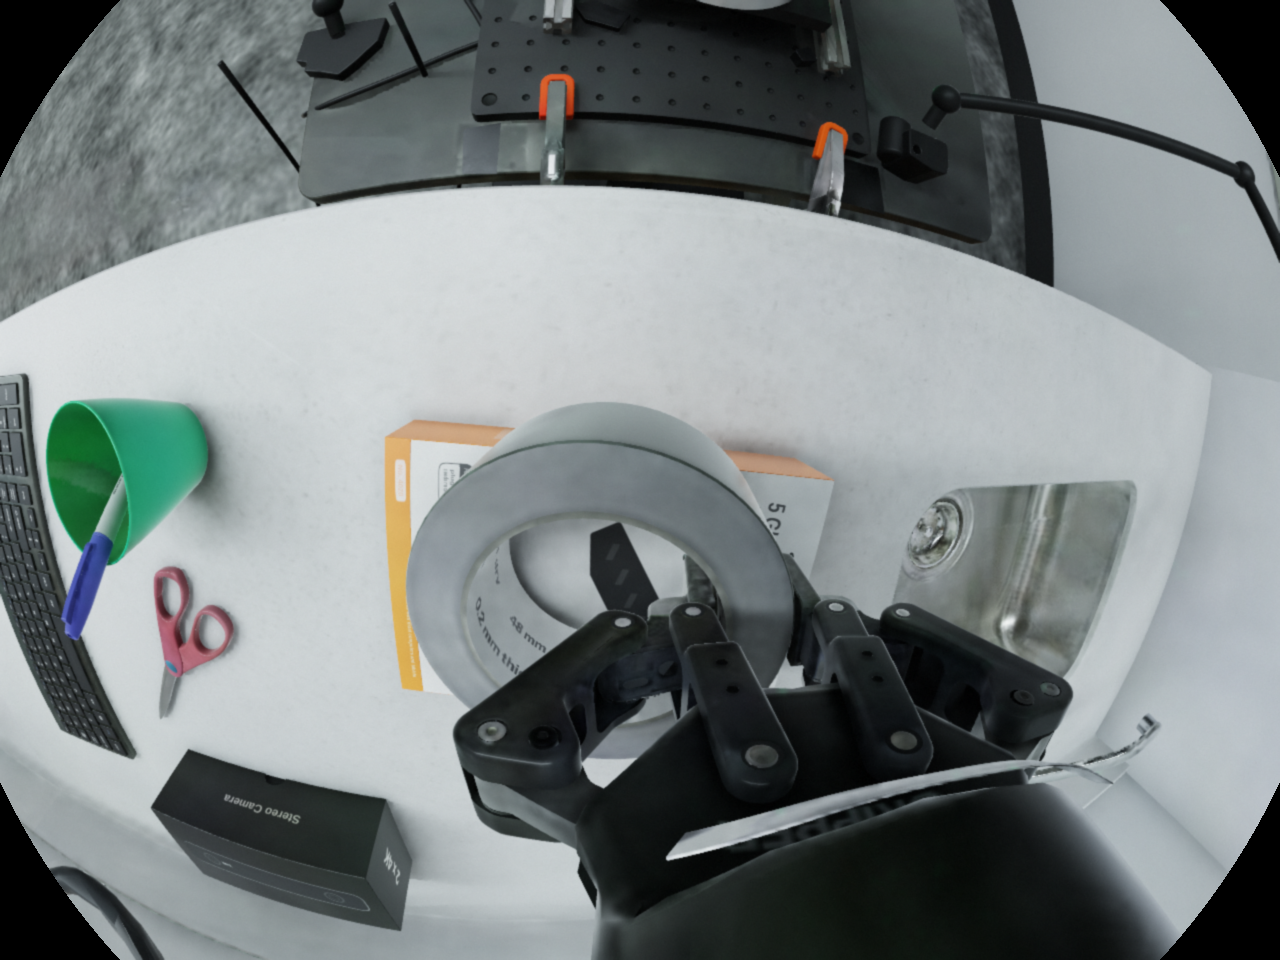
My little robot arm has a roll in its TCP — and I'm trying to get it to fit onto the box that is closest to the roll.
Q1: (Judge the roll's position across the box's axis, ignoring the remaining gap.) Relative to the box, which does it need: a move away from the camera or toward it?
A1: away
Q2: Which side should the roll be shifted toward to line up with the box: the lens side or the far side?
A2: the far side
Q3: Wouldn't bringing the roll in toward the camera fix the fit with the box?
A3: No
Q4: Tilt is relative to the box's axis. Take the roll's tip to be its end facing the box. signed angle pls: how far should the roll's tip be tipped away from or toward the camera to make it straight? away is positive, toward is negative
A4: +2°
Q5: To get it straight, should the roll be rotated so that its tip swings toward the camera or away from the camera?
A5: Away from the camera
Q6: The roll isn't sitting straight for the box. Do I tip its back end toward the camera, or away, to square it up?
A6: Toward
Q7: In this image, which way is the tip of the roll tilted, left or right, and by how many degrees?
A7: Right, 11 degrees
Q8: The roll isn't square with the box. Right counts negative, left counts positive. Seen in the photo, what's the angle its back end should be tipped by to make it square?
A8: -11°
